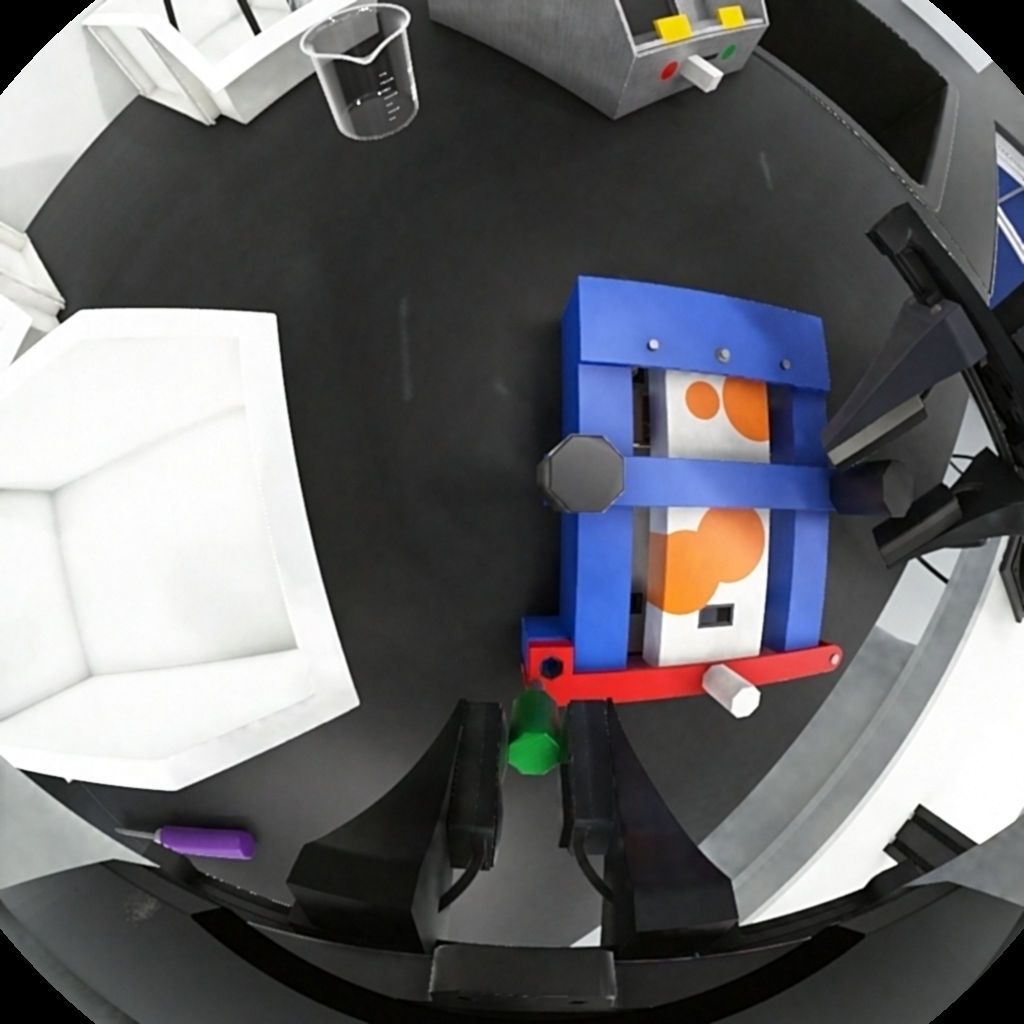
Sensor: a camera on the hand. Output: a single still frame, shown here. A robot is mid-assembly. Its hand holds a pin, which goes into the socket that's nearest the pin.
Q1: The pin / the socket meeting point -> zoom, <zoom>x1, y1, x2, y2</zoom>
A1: <zoom>490, 630, 590, 730</zoom>
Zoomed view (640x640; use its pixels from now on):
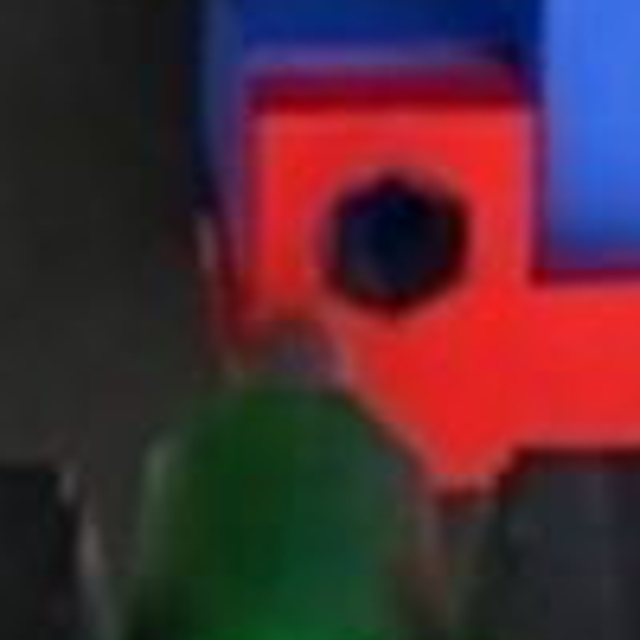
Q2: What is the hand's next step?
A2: Tilt the pin's rear end 6° to the right, pivoting on its leading end. Move the pin 7 mm to the right and 3 mm toward the viewer. Then guide it straight in.
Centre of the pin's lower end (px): (294,326)
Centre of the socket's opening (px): (393,242)
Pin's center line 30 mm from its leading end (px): (287,555)
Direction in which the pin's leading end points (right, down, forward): [0.06, -0.02, 1.00]
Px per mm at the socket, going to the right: 17.3
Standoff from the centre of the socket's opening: 1 mm
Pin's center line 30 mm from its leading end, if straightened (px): (353,555)
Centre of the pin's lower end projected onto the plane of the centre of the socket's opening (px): (293,323)
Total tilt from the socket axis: 6°
